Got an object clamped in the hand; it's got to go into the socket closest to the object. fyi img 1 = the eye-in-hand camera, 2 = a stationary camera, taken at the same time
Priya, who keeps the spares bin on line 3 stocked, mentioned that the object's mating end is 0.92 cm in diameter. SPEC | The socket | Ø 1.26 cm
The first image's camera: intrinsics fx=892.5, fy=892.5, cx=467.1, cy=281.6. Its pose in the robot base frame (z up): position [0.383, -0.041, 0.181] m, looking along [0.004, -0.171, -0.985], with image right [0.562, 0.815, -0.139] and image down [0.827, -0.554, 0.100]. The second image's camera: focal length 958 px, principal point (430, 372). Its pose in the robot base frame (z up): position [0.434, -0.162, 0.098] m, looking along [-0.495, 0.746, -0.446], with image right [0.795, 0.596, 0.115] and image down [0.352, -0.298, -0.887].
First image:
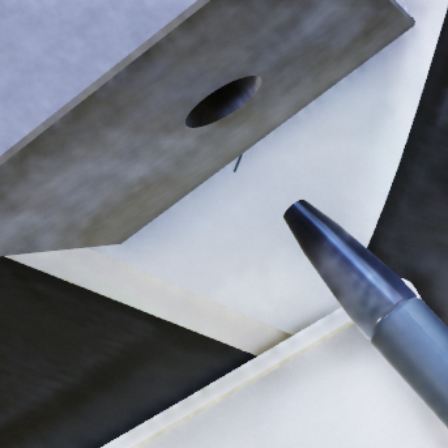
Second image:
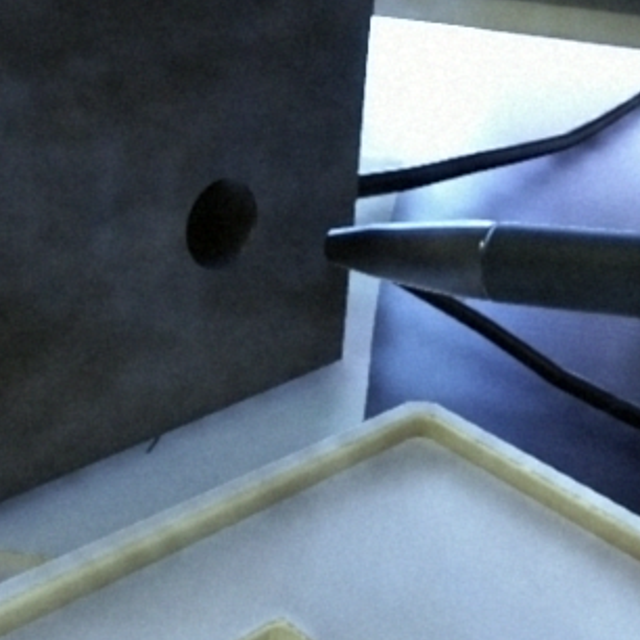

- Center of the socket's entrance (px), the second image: (223, 224)
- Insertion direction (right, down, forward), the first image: [-0.56, -0.83, 0.00]
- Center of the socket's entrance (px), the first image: (224, 102)
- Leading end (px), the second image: (332, 246)
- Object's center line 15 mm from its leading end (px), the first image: (363, 285)
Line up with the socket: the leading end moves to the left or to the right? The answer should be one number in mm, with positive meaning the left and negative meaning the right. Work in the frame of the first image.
-0.3
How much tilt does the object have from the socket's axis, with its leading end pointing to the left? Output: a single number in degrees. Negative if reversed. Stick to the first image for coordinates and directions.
+8
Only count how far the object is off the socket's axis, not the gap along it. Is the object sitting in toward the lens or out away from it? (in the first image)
in
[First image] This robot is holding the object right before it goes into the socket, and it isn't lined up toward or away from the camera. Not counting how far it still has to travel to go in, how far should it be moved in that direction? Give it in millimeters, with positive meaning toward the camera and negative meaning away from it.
-2.6 mm
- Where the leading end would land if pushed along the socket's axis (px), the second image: (225, 205)
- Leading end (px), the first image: (294, 209)
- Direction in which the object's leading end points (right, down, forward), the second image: [-0.90, -0.14, 0.41]
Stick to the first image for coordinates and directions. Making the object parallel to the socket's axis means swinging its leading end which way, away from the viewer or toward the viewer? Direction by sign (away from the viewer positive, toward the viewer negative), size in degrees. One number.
-12
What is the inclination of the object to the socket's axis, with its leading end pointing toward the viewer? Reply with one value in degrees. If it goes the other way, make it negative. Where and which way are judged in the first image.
-12
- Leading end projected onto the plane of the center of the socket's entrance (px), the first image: (219, 98)
